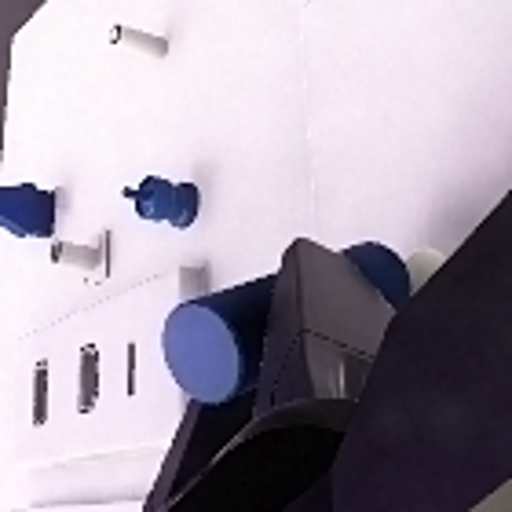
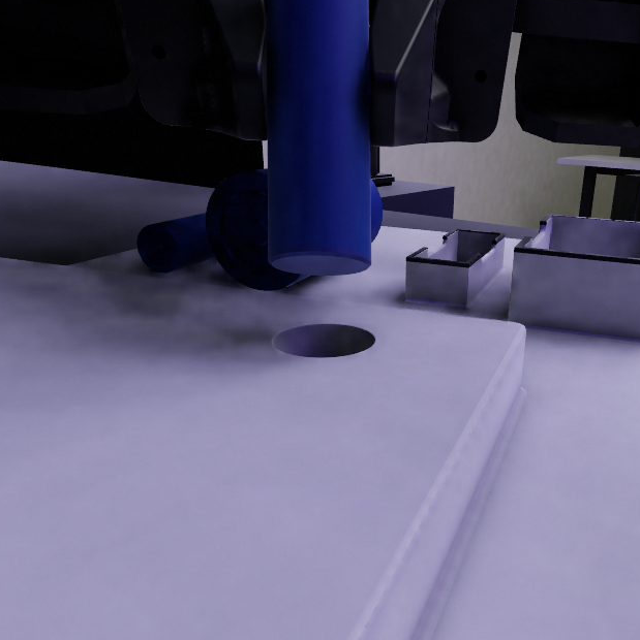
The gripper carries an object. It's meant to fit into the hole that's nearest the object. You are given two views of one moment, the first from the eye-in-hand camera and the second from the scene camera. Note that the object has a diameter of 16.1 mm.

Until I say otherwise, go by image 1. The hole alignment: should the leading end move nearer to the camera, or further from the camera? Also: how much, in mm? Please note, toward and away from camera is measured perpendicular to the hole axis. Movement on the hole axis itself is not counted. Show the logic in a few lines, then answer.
Image 1: leading end at [375, 282], hole at [421, 291]
Image 2: leading end at [320, 266], hole at [324, 338]
Let g be the gap along the axis, d the offset away from image 1's camera, and s the offset downward in image 1
s ≈ -0.3 mm
In image 1 it looks 8.9 mm out along the axis: 0.71 g + 0.7 d = 8.9
In image 2 it looks 11.6 mm out along the axis: 0.94 g - 0.24 d + 0.22 s = 11.6
Solving: g = 12.4 mm, d = 0.1 mm
Answer: 0.1 mm nearer
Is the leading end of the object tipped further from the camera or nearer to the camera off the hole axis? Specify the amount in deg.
18° further
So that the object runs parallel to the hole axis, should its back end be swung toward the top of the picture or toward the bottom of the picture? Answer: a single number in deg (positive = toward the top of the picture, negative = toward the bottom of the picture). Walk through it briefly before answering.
Leading end at [375, 282]
30 mm back along its center line: [277, 323]
If it were straight, that would be at [243, 261]
The difference has a component of 54.3 px toward the bottom of the picture
At about 5.99 px/mm, that's 54.3 / 5.99 = 9.1 mm
Its back end leans asin(9.1 / 30) = 18° that way, so its leading end points toward the top of the picture
Answer: +18
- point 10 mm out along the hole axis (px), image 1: [384, 285]
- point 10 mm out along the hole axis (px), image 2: [322, 280]
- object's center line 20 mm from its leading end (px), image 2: [319, 142]
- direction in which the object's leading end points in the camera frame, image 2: [0.01, 1.00, -0.02]
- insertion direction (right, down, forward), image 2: [-0.05, 0.92, 0.40]
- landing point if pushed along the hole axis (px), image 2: [323, 339]
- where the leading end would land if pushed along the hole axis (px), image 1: [421, 289]
